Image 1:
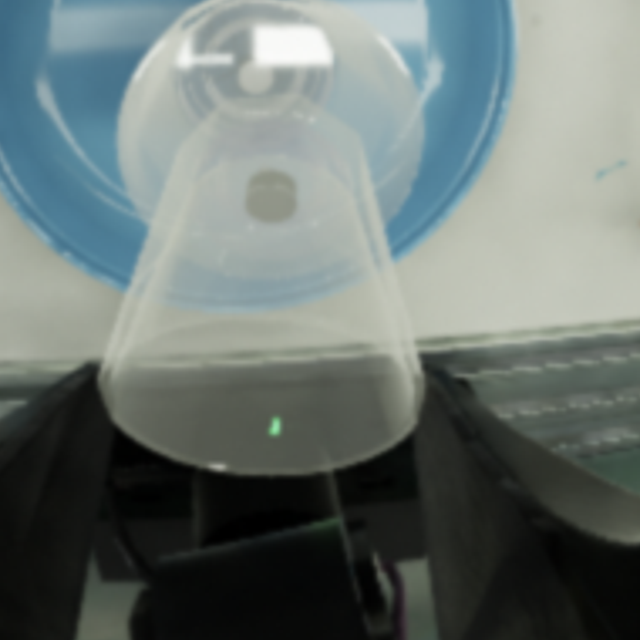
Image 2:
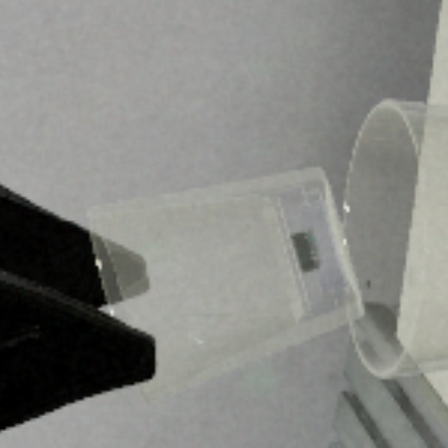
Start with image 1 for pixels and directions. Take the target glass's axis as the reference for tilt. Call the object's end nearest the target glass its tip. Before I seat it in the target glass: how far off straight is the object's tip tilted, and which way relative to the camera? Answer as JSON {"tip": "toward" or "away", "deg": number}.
{"tip": "toward", "deg": 18}

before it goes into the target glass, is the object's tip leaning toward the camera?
yes

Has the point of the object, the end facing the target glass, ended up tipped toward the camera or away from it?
Toward the camera

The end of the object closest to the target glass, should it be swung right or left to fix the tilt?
It should be swung left.

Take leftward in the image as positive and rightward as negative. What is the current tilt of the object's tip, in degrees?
-11°
